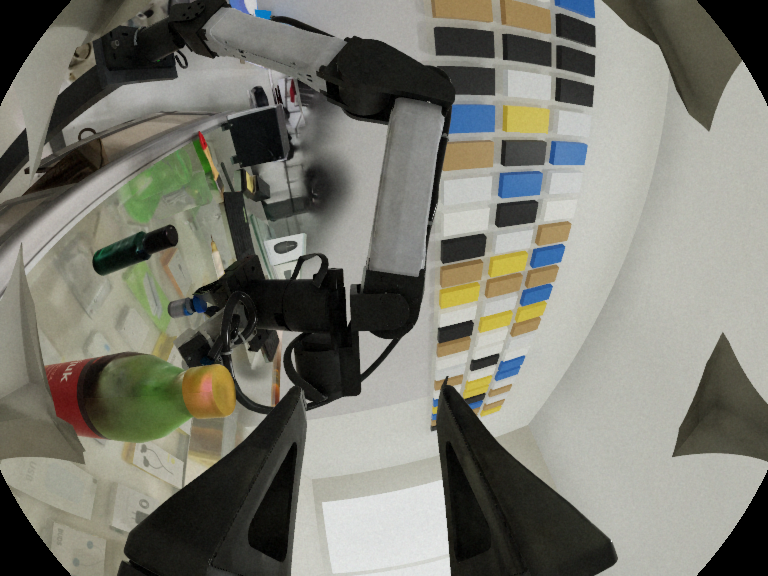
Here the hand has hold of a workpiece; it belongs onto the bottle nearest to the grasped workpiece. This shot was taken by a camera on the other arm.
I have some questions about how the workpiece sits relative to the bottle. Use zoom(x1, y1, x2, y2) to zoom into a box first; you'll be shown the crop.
zoom(150, 260, 250, 360)
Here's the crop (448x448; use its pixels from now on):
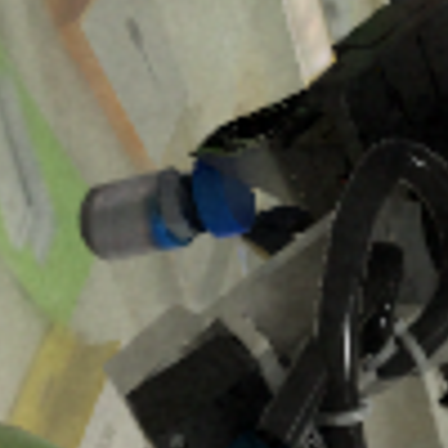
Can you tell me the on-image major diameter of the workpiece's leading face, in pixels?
86
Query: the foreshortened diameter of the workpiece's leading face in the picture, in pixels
33
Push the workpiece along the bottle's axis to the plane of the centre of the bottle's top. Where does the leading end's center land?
(189, 202)
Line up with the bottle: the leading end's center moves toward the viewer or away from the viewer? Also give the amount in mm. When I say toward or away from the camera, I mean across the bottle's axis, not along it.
Hard to tell from this view: somewhere between 3.0 mm toward and 9.0 mm away. A closer look or another angle would help.
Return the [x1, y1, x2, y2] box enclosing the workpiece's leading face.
[192, 155, 230, 239]
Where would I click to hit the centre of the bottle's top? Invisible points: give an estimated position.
(194, 203)
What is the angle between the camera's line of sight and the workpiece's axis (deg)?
65.5
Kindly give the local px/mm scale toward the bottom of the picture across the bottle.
3.3
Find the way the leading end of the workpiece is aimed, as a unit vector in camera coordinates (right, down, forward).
[-0.95, 0.23, -0.20]
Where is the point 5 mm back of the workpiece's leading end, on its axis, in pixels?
(225, 193)
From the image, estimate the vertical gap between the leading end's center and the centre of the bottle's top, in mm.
8.7
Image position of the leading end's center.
(211, 197)
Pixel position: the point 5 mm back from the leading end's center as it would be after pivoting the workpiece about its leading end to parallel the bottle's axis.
(224, 194)
